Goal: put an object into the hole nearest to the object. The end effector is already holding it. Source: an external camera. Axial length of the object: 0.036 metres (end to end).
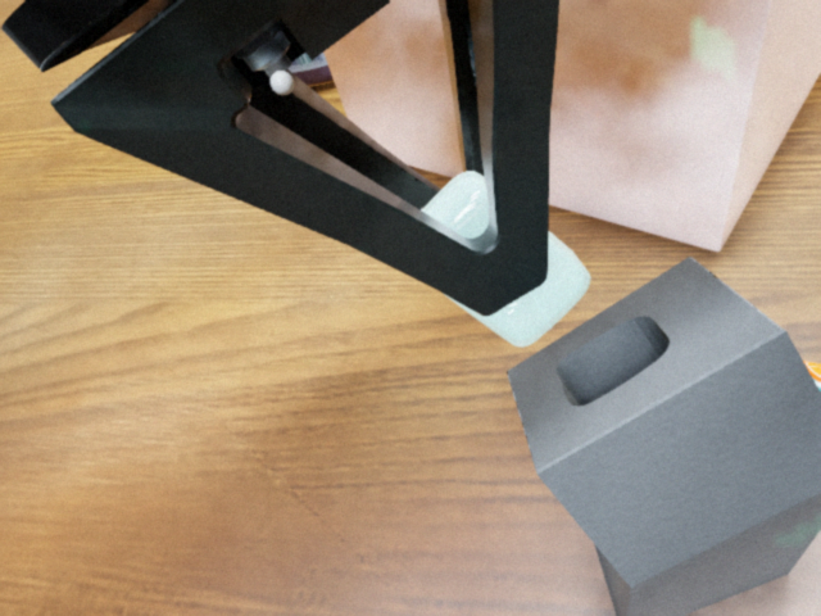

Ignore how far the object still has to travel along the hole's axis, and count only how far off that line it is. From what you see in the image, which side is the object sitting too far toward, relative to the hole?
The left

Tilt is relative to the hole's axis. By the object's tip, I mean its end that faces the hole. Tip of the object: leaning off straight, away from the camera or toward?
Away

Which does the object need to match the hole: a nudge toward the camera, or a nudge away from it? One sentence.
It needs a nudge toward the camera.

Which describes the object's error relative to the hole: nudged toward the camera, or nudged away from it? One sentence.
It's nudged away from the camera.

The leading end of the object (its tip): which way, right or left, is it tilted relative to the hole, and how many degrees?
Right, 12°

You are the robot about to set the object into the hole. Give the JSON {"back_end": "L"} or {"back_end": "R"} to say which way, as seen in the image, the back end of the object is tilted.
{"back_end": "L"}
